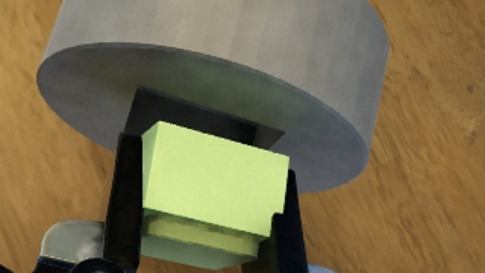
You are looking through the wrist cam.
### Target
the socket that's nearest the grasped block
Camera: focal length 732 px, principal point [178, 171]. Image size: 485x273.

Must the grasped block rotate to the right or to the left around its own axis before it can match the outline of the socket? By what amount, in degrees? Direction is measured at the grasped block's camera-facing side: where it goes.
left, 11°
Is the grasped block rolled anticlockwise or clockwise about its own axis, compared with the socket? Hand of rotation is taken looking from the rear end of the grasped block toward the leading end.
clockwise
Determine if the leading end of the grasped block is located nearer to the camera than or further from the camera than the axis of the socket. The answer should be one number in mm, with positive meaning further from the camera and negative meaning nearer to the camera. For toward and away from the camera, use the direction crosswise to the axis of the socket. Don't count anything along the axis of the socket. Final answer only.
-14
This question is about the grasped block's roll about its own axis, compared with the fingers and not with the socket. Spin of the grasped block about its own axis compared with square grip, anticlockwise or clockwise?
clockwise
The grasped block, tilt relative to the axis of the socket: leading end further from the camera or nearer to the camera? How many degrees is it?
nearer, 1°
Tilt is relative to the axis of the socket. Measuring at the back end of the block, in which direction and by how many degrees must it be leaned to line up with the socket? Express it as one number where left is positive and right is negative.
+6°
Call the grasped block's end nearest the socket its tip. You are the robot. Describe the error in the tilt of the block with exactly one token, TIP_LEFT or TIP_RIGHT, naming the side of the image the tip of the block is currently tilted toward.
TIP_LEFT
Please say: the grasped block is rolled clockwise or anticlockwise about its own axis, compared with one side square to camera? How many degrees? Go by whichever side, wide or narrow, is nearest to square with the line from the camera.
clockwise, 20°
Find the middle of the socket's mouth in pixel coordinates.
[197, 132]
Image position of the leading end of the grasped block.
[199, 155]
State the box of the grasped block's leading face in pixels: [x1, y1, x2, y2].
[117, 120, 290, 184]
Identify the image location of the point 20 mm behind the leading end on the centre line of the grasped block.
[187, 237]
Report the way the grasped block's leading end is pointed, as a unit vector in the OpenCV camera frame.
[0.15, -0.95, 0.28]
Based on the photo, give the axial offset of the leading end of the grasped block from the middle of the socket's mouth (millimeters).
11 mm
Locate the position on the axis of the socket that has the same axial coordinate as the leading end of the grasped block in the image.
[187, 170]
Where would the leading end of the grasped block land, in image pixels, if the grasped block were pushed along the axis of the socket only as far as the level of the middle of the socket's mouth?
[210, 115]
